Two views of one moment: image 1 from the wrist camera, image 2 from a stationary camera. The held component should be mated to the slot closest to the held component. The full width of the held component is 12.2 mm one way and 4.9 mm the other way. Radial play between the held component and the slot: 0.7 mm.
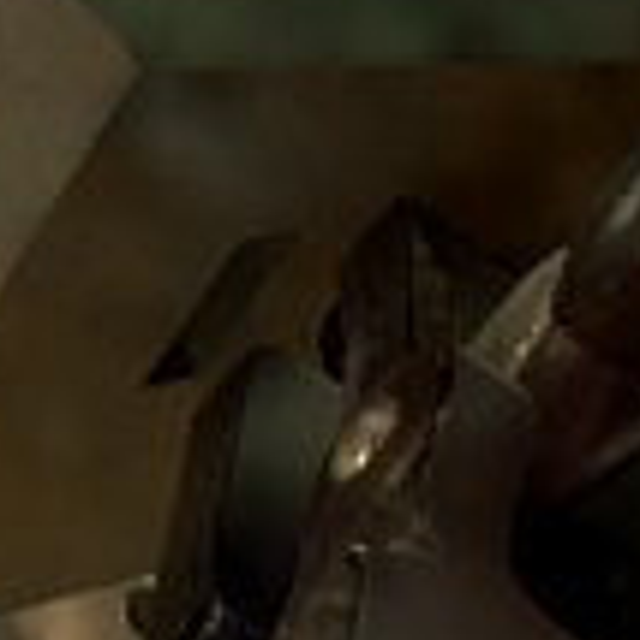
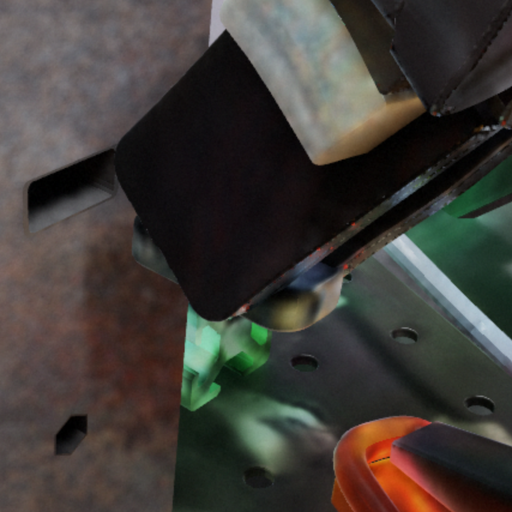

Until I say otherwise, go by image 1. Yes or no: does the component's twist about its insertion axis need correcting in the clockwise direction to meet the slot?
No

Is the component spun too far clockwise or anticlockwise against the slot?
clockwise

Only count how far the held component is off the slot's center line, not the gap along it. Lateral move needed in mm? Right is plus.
-8.9 mm
